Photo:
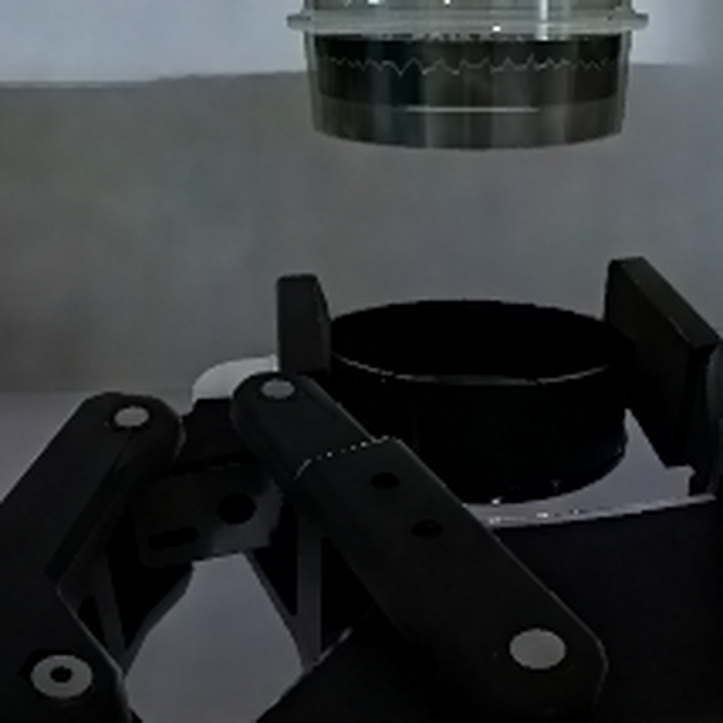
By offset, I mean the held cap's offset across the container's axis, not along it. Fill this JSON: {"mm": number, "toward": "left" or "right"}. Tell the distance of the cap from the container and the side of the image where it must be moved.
{"mm": 2, "toward": "left"}
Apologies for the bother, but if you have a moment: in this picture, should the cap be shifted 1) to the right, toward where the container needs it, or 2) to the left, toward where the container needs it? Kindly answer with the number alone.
2
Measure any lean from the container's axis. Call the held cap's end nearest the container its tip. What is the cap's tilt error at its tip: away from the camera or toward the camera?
The tip is off by 5.6° away from the camera.
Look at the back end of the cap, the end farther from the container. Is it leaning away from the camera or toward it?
Toward it
